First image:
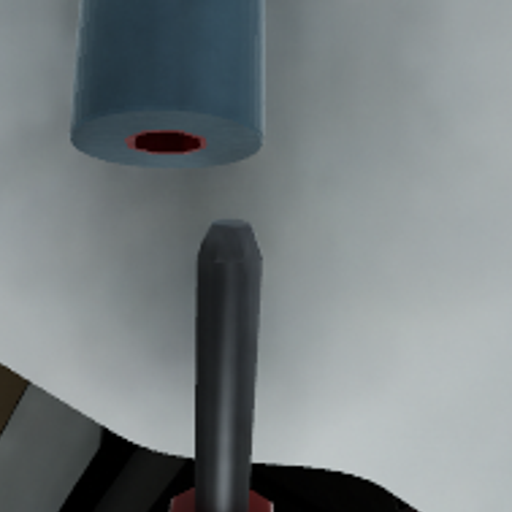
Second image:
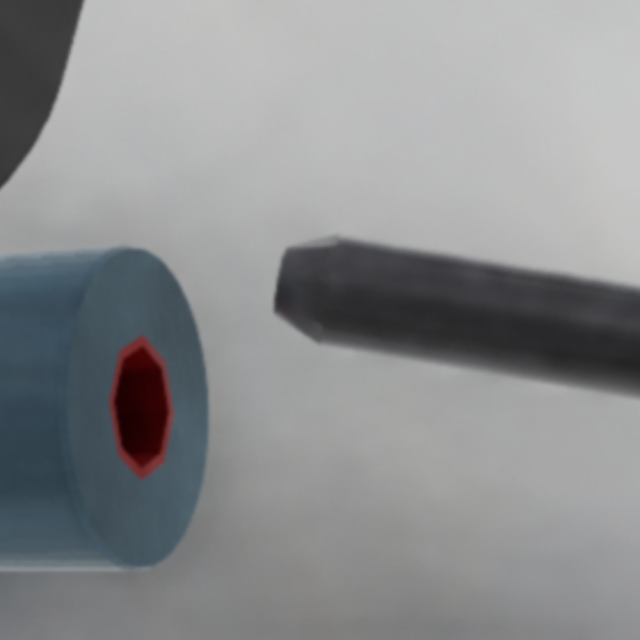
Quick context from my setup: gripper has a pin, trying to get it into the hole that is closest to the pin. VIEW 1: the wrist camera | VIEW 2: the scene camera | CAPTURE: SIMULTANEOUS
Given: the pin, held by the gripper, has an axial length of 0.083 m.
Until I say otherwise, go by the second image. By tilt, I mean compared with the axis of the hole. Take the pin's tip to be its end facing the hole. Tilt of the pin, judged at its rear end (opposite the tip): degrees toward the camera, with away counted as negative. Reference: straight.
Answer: -21°

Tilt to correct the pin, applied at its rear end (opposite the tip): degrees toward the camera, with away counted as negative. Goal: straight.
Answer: 21°

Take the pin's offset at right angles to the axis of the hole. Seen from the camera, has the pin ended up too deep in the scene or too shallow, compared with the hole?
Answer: Too deep

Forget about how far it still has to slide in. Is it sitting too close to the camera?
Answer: No

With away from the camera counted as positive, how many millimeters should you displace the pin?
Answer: -1.3 mm

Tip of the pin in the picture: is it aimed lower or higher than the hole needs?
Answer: higher

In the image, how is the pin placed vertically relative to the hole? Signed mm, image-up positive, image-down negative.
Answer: +9.3 mm

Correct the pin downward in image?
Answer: Yes

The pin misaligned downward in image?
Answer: No
